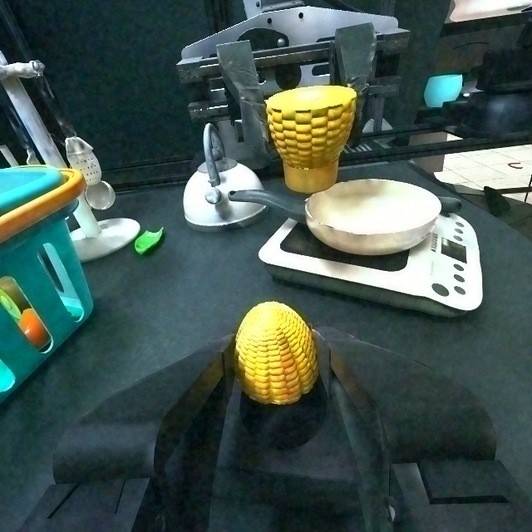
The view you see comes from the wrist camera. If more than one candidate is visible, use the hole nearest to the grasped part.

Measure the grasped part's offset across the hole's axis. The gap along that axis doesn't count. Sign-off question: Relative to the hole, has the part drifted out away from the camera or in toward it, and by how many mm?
Out away from the camera, 8.9 mm
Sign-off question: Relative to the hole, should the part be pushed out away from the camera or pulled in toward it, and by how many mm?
In toward the camera, 8.9 mm
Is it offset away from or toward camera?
Away
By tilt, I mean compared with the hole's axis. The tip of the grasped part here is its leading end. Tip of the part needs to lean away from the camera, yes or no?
No
